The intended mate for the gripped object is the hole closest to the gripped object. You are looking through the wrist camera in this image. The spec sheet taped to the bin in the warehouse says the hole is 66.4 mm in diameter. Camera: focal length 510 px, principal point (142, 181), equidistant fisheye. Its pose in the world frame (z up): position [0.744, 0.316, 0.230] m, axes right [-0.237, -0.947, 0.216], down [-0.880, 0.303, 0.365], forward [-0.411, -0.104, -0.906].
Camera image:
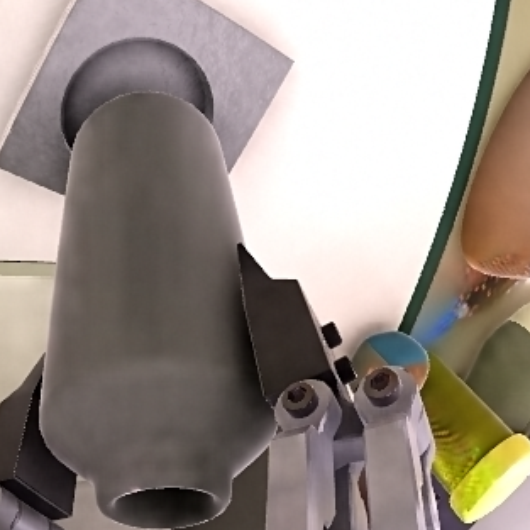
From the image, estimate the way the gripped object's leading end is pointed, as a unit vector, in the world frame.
[0.10, -0.23, -0.97]

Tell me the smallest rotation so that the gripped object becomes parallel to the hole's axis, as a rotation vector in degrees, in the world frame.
[13, 6, 0]

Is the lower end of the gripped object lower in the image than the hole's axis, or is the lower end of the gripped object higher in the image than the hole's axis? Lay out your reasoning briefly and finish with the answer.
Leading end at (146, 159), hole at (139, 115)
Gap along the axis ≈ 9.7 mm
Pushed straight in, it lands at (141, 151)
Its miss has a component of 36.3 px down in the image
Scale that way ≈ 2.24 px/mm
Offset = 36.3 / 2.24 = 16.2 mm
=> lower

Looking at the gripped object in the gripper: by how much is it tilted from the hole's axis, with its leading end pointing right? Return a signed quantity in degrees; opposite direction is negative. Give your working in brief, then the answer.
Leading end at (146, 159)
50 mm back along its center line: (150, 230)
If it were straight, that would be at (180, 209)
The difference has a component of 29.2 px left
At about 2.95 px/mm, that's 29.2 / 2.95 = 9.9 mm
Its back end leans asin(9.9 / 50) = 11° that way, so its leading end points right
=> 11

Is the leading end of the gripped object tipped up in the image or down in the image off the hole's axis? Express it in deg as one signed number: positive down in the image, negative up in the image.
-9

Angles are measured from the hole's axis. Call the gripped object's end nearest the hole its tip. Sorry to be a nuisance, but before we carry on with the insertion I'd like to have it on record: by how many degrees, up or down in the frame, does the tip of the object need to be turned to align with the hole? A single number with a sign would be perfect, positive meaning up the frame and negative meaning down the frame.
-9°

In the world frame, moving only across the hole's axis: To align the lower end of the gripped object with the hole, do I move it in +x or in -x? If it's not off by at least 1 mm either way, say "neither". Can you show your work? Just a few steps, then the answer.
Move right ≈ -0.9 mm, along [-0.24, -0.97, 0.00]
Move down in the image ≈ -16.2 mm, along [-0.97, 0.24, 0.00]
x: -0.9 × -0.24 + -16.2 × -0.97 = 15.9 mm
=> +x

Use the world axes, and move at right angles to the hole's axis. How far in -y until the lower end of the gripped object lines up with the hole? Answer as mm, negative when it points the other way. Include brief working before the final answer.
Move right ≈ -0.9 mm, along [-0.24, -0.97, 0.00]
Move down in the image ≈ -16.2 mm, along [-0.97, 0.24, 0.00]
y: -0.9 × -0.97 + -16.2 × 0.24 = -3.0 mm
=> 3.0

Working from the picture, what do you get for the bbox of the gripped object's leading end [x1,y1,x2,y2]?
[73, 90, 219, 219]

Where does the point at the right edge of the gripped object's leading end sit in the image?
(219, 161)

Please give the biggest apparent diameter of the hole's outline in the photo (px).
156 px

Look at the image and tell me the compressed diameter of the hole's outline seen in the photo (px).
147 px

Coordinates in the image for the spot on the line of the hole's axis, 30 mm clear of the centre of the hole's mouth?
(156, 135)

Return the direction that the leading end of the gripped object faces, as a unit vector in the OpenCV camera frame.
[-0.02, -0.51, 0.86]

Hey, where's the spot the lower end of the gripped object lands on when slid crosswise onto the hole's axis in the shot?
(144, 121)

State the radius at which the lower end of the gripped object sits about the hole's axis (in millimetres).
16.2 mm
